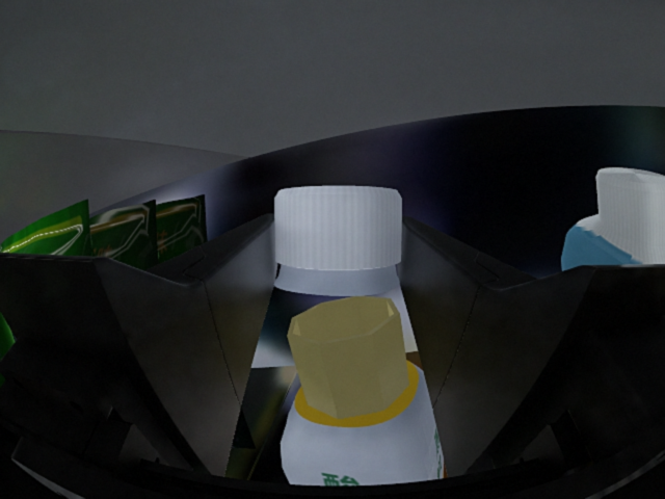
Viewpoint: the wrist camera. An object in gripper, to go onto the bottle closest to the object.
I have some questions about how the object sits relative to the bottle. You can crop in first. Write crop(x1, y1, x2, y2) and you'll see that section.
crop(220, 190, 430, 400)
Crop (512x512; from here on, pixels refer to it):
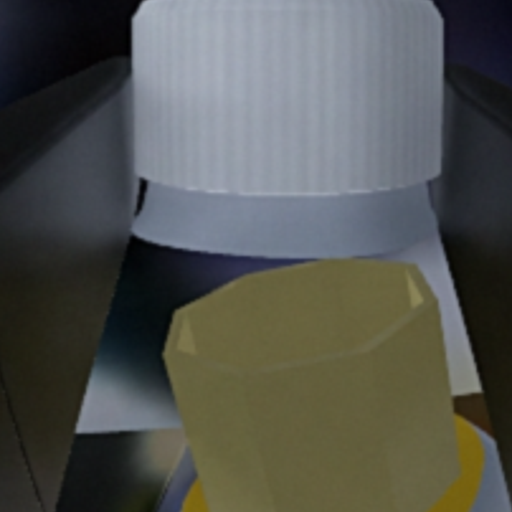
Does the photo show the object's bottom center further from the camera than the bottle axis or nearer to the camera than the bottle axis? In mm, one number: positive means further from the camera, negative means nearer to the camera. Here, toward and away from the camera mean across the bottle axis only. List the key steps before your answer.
Bottom at (287, 220), bottle at (298, 306)
Gap along the axis ≈ 6.7 mm
Pushed straight on, it lands at (298, 271)
Its miss has a component of 34.7 px further from the camera
Scale that way ≈ 2.98 px/mm
Offset = 34.7 / 2.98 = 11.6 mm
Answer: 11.6
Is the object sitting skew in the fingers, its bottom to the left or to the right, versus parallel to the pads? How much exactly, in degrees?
Right, 1°
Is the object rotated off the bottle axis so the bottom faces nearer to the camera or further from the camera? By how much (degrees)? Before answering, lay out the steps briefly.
If it were straight, the object would be seen about 74° from end-on
It's seen about 78° from end-on
Its top leans 78 - 74 = 4° further from the camera, so its bottom points nearer to the camera
Answer: Nearer, 4°
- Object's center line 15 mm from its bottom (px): (287, 97)
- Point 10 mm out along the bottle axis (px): (280, 221)
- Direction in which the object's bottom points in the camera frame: [0.00, 0.99, 0.11]
